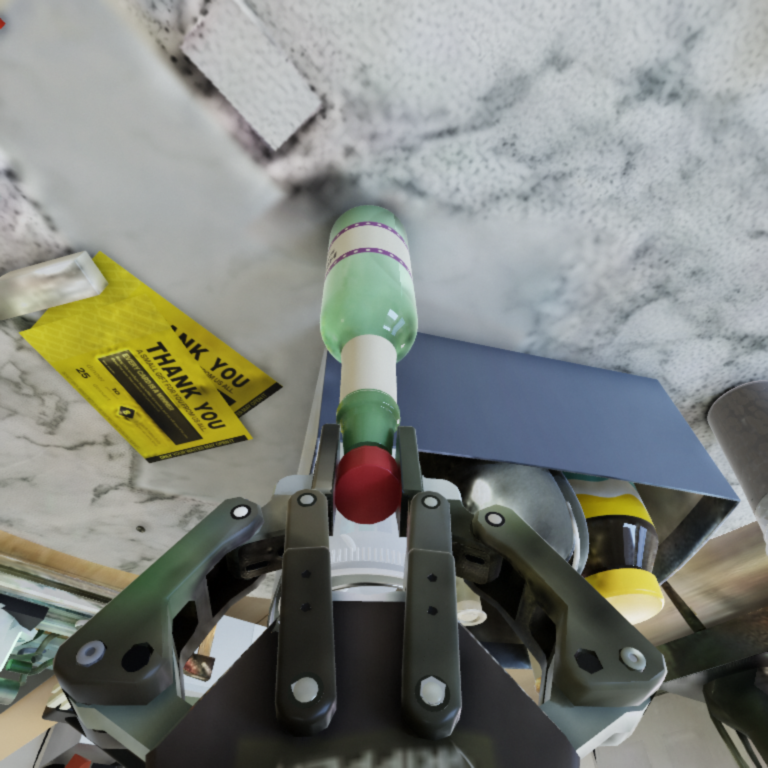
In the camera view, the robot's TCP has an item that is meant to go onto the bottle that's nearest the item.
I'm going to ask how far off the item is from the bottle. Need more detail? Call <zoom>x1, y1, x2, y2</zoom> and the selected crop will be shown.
<zoom>330, 420, 440, 530</zoom>
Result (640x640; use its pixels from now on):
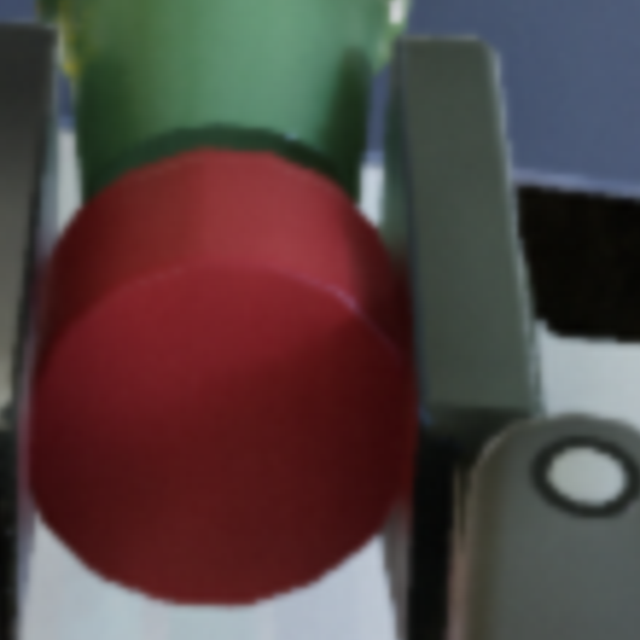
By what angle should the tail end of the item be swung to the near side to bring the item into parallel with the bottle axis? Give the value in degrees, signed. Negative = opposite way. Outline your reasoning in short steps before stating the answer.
If it were straight, the item would be seen about 53° from end-on
It's seen about 30° from end-on
Its tail end leans 53 - 30 = 23° to the near side, so its leading end points to the far side
Answer: -23
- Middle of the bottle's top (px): (220, 216)
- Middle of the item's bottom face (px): (217, 313)
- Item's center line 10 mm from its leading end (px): (219, 398)
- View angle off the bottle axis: 51 deg
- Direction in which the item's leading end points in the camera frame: [-0.04, -0.33, 0.94]
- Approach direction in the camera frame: [-0.02, -0.67, 0.74]
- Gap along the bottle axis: 6.2 mm
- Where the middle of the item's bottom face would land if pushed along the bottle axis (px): (217, 236)
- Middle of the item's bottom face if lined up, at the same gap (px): (220, 293)
